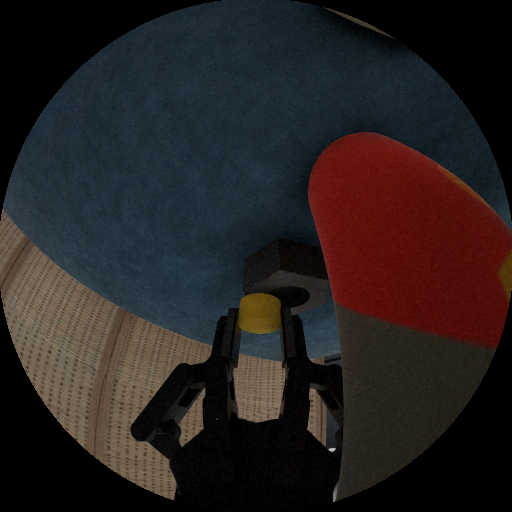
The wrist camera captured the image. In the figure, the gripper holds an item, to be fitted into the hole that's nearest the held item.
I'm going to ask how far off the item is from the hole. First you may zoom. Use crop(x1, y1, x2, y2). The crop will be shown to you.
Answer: crop(200, 220, 360, 380)
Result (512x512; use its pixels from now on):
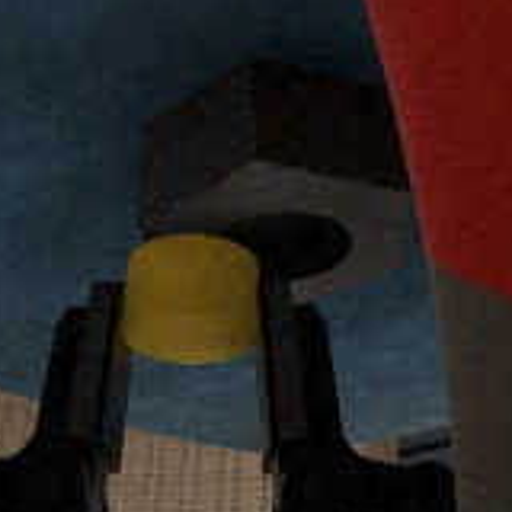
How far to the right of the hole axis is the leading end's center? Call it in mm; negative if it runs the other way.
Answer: -19.6
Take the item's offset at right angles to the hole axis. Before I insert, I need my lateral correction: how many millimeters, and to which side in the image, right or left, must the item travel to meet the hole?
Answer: 19.6 mm, right
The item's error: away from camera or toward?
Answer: Away from the camera.
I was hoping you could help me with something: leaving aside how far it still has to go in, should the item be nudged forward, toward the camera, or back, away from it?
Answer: forward
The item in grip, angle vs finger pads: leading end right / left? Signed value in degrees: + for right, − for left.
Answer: 1.3
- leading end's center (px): (193, 267)
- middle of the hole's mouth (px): (281, 250)
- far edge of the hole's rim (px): (277, 282)
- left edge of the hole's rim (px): (209, 252)
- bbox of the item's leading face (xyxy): [128, 233, 258, 295]
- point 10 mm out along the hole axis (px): (283, 291)
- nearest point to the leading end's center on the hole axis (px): (281, 255)
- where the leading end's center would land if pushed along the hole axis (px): (193, 263)
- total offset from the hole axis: 20.4 mm
